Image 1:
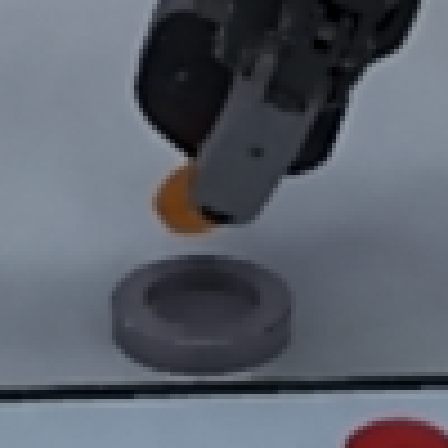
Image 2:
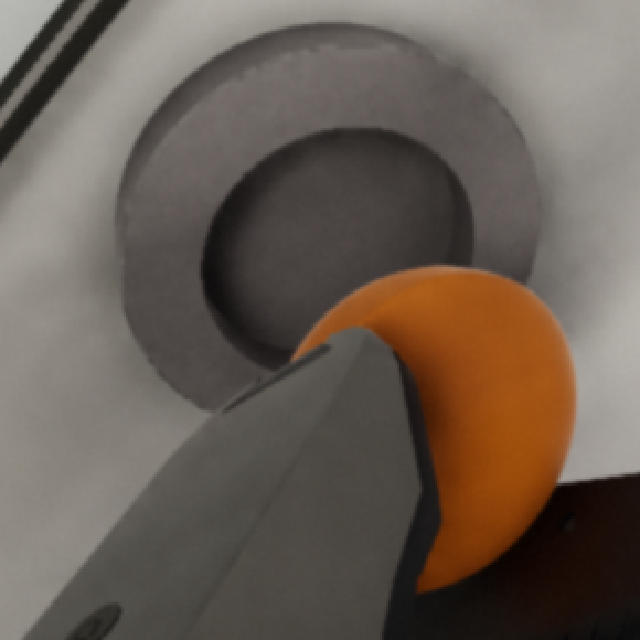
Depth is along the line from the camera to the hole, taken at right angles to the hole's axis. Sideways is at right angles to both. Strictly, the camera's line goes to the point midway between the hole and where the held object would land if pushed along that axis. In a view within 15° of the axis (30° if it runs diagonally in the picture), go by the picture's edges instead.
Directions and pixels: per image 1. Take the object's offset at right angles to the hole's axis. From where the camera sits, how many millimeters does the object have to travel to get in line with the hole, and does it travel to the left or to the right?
2.3 mm, to the left

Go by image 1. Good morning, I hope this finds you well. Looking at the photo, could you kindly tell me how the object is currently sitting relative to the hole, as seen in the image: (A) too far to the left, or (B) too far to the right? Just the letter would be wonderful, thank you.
B

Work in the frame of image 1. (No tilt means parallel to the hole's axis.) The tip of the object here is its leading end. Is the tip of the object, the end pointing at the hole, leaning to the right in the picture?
Yes

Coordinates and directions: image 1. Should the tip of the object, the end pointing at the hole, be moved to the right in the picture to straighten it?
No

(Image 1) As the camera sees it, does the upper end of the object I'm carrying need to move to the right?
Yes
